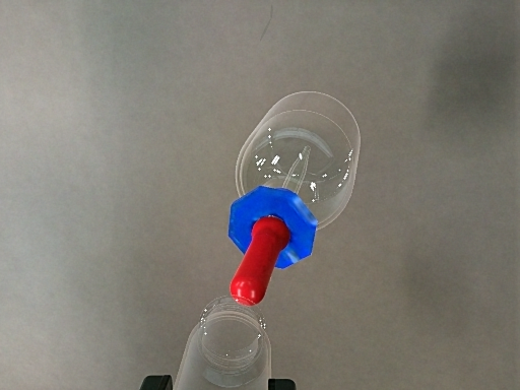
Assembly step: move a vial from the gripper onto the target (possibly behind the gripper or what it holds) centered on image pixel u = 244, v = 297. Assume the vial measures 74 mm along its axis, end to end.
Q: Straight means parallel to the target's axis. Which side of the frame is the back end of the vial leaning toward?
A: Right

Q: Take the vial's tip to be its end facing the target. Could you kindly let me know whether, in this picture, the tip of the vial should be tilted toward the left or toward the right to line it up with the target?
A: The tip should be tilted toward the right.

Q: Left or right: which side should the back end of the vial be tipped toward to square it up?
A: Left

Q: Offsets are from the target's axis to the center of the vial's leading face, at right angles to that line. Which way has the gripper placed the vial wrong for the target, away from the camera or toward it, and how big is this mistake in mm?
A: Away from the camera, 8 mm.

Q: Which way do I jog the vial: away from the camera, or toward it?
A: toward

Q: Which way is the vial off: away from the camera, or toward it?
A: away

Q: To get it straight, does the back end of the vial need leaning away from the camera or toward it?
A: Away from the camera

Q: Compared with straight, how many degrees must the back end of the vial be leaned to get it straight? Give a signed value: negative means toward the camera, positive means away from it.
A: +20°

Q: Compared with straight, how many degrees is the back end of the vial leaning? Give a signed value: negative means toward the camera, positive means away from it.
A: -20°
